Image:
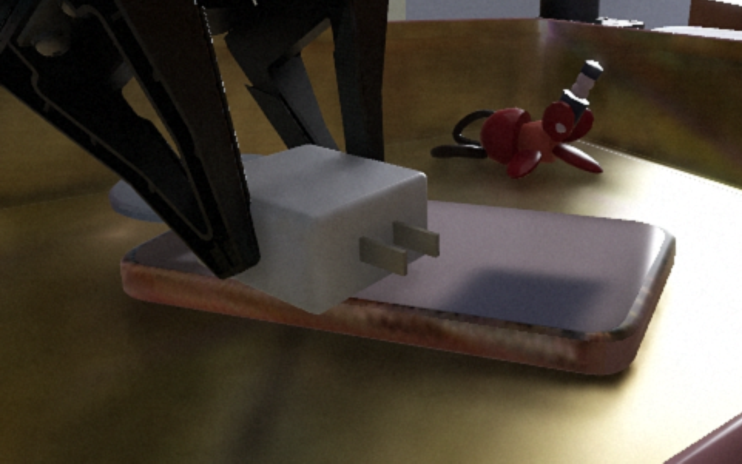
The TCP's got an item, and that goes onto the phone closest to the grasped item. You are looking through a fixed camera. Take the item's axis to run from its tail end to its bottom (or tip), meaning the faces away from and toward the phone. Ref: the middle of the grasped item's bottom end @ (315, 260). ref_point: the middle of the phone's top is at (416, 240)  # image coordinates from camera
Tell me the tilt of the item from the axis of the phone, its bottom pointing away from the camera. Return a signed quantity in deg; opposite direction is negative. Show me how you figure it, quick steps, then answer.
Bottom at (315, 260)
20 mm back along its center line: (310, 192)
If it were straight, that would be at (311, 191)
The difference has a component of 0.1 px towards the camera
At about 1.32 px/mm, that's 0.1 / 1.32 = 0.1 mm
Its tail end leans asin(0.1 / 20) = 0° that way
Answer: 0
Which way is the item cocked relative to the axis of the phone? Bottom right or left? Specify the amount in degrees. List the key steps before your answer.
Bottom at (315, 260)
20 mm back along its center line: (310, 192)
If it were straight, that would be at (311, 191)
The difference has a component of 1.0 px left
At about 3.9 px/mm, that's 1.0 / 3.9 = 0.3 mm
Its tail end leans asin(0.3 / 20) = 1° that way, so its bottom points right
Answer: Right, 1°
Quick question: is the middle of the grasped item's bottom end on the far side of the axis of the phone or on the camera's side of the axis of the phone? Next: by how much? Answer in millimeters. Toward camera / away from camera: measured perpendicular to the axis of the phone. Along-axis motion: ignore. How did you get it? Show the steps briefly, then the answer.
Bottom at (315, 260), phone at (416, 240)
Gap along the axis ≈ 2.1 mm
Pushed straight on, it lands at (315, 267)
Its miss has a component of 21.1 px towards the camera
Scale that way ≈ 1.49 px/mm
Offset = 21.1 / 1.49 = 14.2 mm
Answer: Camera's side, 14.2 mm
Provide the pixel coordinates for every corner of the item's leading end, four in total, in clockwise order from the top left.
(194, 265), (313, 217), (430, 255), (317, 320)
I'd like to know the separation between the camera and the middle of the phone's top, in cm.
20.5 cm
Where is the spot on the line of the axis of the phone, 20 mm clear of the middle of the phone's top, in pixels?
(416, 178)
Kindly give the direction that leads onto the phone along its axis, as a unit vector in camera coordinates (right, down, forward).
[-0.03, 0.96, 0.29]
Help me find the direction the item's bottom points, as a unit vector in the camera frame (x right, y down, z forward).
[-0.02, 0.95, 0.30]
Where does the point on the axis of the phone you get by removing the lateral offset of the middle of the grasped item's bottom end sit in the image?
(416, 234)
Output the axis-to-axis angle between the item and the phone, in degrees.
1°
